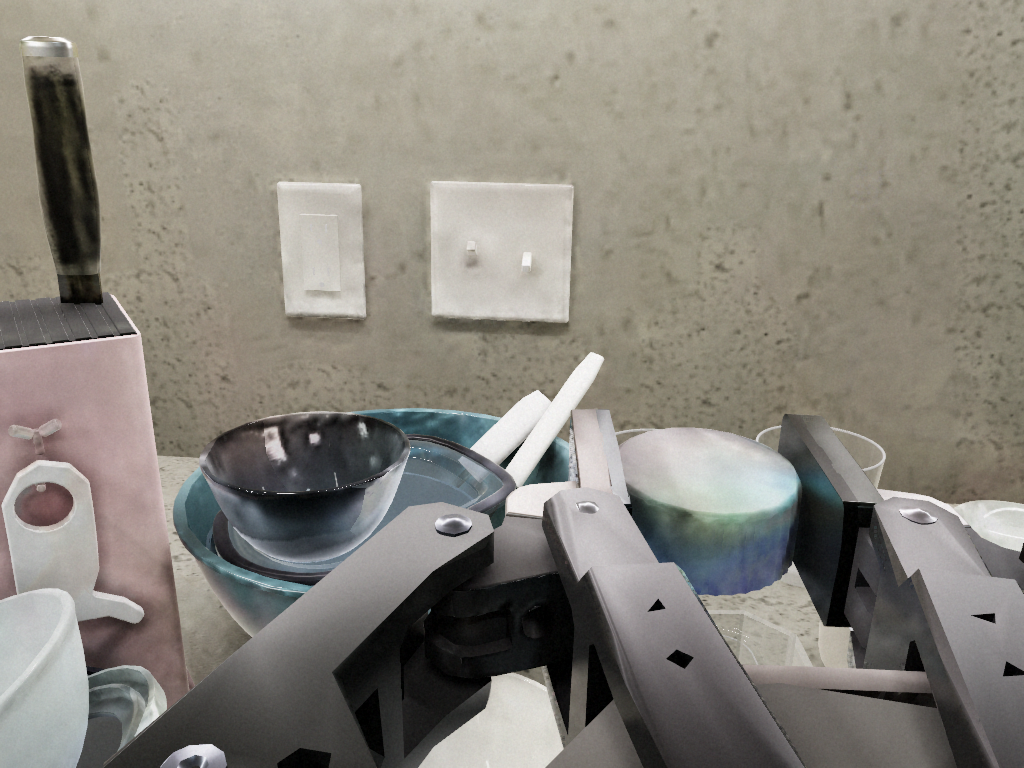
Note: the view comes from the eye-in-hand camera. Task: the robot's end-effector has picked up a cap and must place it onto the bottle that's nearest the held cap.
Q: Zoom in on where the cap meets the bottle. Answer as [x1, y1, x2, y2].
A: [440, 338, 870, 768]
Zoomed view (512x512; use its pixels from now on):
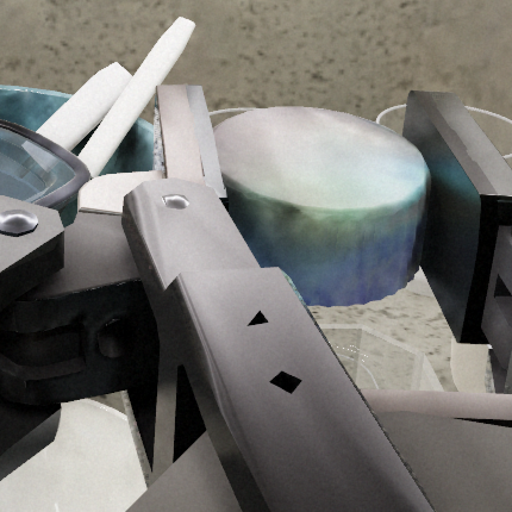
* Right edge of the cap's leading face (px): [421, 260]
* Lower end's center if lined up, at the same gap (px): [361, 265]
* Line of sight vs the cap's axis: 58 deg
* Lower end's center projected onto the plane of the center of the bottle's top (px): [295, 345]
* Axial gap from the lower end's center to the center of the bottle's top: 1.86 cm
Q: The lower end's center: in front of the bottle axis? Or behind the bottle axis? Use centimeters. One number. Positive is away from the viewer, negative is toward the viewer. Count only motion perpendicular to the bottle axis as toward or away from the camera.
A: 0.50
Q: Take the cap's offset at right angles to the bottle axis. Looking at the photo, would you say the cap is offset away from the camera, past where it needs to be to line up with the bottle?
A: Yes
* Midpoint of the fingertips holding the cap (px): [298, 143]
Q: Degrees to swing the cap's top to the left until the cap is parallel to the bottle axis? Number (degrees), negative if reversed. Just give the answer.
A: 1
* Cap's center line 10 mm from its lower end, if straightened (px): [311, 181]
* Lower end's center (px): [305, 241]
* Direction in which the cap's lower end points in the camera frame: [-0.03, 0.92, 0.40]
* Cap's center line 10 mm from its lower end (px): [312, 184]
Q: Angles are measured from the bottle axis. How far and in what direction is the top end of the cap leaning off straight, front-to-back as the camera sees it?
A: 4° toward the camera
